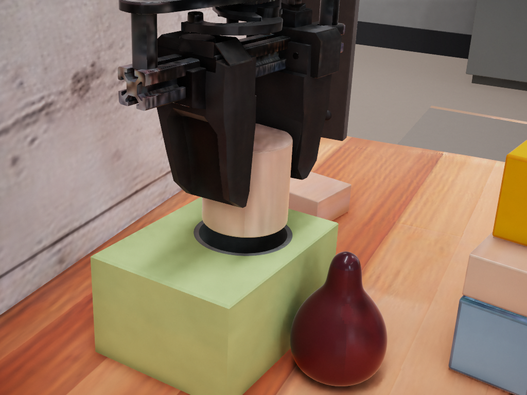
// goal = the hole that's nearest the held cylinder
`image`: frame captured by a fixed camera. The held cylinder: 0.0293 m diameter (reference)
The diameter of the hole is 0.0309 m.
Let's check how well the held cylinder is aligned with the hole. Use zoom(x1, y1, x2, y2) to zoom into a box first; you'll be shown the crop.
zoom(150, 130, 340, 320)
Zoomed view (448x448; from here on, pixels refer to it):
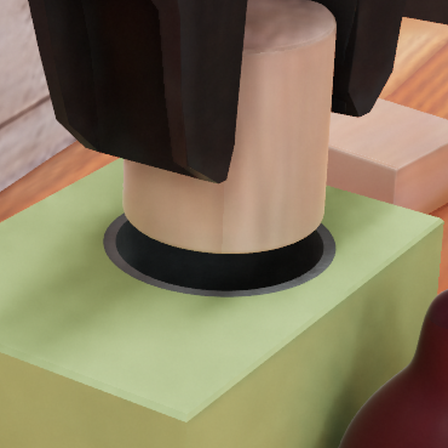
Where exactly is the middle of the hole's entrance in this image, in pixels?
(219, 242)
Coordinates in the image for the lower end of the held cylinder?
(223, 210)
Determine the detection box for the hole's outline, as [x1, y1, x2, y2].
[115, 198, 323, 290]
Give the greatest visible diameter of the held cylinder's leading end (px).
201
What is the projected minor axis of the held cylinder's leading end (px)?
86
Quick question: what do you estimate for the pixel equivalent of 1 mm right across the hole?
6.7
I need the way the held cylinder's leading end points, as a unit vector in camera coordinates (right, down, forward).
[-0.05, 0.92, 0.40]
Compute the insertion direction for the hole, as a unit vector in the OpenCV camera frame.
[-0.05, 0.92, 0.40]
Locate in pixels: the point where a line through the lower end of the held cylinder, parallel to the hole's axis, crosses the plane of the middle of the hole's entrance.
(221, 250)
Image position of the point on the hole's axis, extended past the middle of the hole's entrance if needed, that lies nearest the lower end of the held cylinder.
(221, 202)
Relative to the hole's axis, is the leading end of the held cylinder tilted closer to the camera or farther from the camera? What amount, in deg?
0 degrees
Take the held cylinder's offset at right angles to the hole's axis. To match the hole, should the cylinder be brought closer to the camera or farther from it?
Farther
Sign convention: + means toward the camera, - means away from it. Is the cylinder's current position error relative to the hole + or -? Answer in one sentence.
The error is +.
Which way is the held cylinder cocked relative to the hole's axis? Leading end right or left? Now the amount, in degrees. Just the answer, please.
0 degrees
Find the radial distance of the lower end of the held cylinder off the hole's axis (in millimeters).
2.8
